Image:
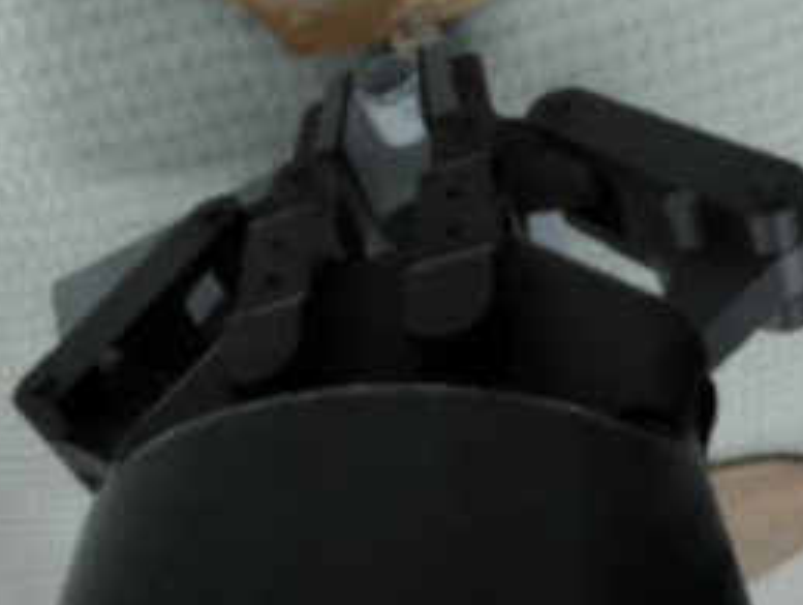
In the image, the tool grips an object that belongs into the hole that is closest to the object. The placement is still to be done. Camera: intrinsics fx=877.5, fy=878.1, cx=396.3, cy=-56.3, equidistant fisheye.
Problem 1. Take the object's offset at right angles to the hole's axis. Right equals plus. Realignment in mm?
-9.2 mm
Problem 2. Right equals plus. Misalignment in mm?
9.2 mm
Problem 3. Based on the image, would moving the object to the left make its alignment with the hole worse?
No
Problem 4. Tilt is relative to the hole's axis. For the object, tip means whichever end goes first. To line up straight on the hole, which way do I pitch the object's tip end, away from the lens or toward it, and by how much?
Toward the lens, 5.9°
